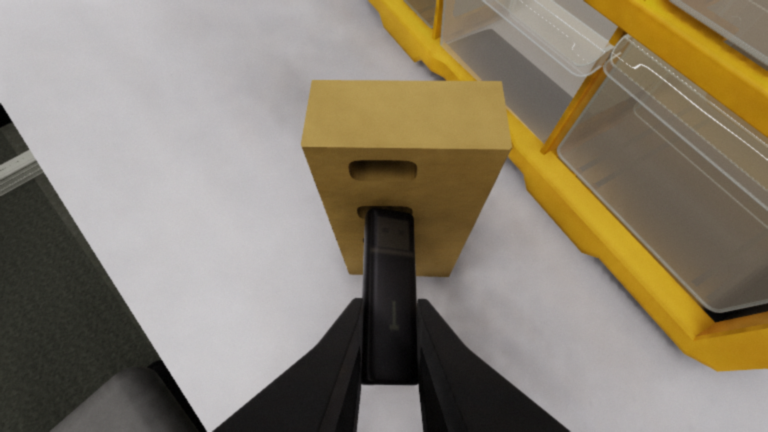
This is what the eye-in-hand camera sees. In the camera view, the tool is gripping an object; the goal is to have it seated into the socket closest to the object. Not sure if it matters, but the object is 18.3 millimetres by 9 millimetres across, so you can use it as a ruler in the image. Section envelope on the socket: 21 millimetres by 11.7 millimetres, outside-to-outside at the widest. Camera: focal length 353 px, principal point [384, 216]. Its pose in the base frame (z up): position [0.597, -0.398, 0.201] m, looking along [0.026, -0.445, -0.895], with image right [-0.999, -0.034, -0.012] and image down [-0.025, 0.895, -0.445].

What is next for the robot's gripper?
Turn the object 21° counterclockwise, as seen from its tail end. Move the object 2 mm left. Then slide it straight in.
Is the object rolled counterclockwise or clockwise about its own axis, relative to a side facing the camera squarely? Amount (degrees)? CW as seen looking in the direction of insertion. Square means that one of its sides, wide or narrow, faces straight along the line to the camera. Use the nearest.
20° clockwise
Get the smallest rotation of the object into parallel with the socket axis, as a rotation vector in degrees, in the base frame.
[-1, 0, -2]
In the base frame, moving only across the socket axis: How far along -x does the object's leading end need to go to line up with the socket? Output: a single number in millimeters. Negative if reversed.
-2
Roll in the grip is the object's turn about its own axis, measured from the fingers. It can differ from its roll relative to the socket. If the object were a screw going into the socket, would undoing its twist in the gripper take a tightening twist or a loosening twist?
It would take a loosening twist of 20 degrees.
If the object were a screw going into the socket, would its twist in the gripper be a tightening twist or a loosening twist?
It would be a tightening twist of 20 degrees.
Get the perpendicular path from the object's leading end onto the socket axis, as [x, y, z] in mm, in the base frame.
[1.7, 0.0, -0.3]
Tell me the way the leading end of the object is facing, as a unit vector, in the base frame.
[0.03, -1.00, -0.01]
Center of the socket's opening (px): [384, 213]
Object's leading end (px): [389, 214]
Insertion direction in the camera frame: [0.03, -0.89, 0.44]
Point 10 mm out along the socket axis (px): [383, 237]
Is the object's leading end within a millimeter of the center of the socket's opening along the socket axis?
Yes
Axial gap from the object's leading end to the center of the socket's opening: 0 mm
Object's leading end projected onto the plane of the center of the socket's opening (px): [389, 213]
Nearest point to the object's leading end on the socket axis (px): [384, 214]
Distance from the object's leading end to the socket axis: 2 mm
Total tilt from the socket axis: 2°
